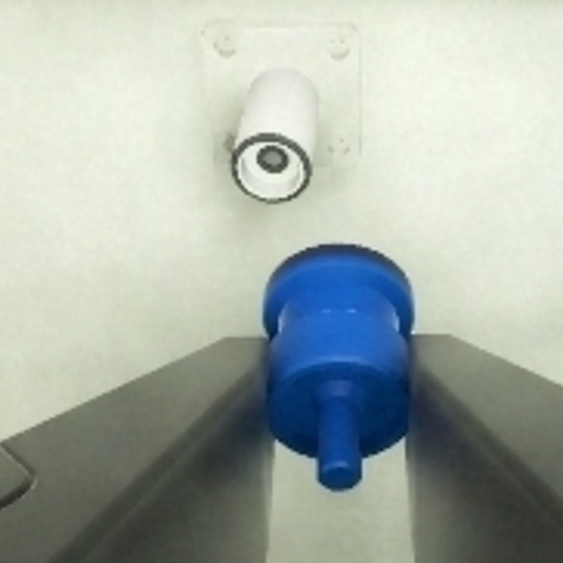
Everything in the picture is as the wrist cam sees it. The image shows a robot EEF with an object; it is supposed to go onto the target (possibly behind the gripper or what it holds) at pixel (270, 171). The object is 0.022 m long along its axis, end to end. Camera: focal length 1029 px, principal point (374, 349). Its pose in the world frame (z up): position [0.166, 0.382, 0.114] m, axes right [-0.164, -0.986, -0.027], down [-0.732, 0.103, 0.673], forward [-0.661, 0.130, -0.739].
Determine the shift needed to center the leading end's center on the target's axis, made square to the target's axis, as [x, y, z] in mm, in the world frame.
[5.9, 6.9, 0.0]
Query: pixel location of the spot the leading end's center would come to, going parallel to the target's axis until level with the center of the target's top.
(346, 210)
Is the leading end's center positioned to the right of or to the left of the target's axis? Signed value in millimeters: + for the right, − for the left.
8.4
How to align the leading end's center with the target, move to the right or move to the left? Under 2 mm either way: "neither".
left
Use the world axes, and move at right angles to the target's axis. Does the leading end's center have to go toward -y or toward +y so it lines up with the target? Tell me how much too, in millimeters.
+y, 6.9 mm
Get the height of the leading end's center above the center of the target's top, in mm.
15.0 mm
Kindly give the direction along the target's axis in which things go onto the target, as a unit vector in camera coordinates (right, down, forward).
[0.03, -0.67, 0.74]
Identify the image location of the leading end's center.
(338, 299)
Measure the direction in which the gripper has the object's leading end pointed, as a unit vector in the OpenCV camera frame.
[-0.03, -0.68, 0.73]
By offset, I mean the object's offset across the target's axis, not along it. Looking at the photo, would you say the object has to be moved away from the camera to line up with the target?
No
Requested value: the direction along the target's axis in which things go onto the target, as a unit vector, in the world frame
[0.00, 0.00, -1.00]
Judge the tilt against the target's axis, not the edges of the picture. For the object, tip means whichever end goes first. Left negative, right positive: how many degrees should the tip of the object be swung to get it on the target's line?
3°
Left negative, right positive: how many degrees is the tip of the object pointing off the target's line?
-3°
